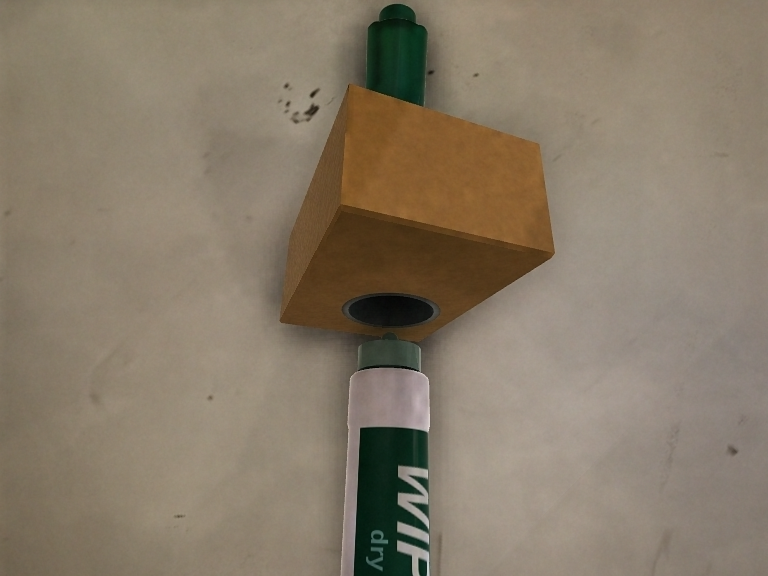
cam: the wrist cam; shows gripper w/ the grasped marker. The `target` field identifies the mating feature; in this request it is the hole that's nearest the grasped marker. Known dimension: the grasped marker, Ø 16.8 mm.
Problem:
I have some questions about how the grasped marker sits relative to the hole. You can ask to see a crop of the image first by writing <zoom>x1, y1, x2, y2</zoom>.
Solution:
<zoom>230, 216, 590, 576</zoom>
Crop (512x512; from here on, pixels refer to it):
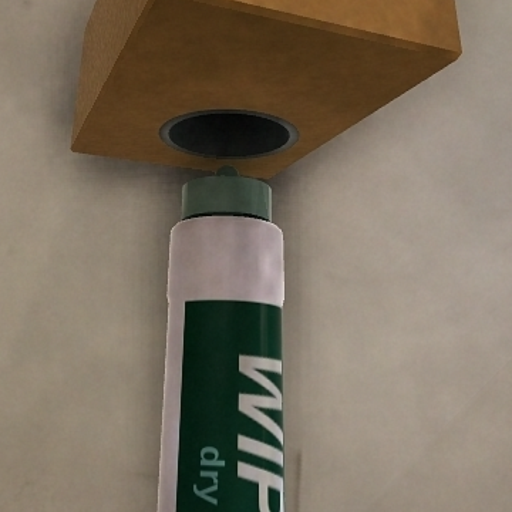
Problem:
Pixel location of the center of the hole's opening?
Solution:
(228,136)
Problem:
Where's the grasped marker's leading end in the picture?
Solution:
(227,165)
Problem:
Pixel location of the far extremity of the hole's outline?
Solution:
(228,156)
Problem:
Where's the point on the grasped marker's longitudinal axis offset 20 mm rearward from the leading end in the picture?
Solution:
(224,298)
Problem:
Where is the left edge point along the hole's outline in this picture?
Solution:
(168,135)
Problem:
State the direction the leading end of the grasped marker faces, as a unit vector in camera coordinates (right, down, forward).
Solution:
[0.02, -0.91, 0.42]
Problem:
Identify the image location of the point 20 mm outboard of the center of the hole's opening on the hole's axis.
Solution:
(226,279)
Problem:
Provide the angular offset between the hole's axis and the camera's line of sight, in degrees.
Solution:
69°
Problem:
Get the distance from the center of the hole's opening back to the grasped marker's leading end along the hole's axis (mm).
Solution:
1 mm
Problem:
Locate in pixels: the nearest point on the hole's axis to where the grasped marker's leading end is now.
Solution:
(228,145)
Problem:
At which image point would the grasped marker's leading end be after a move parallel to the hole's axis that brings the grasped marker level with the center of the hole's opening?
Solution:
(227,157)
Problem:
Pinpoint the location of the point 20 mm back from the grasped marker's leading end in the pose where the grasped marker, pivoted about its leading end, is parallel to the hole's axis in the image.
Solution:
(224,298)
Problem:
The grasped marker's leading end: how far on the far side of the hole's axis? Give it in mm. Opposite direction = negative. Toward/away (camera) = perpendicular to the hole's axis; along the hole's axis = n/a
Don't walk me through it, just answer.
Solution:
+9
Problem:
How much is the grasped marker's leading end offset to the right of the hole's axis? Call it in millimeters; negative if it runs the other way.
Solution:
0
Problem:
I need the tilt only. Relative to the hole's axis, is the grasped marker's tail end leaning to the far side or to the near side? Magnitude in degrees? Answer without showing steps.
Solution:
near side, 1°
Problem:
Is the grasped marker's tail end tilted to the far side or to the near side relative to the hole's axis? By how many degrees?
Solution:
near side, 1°
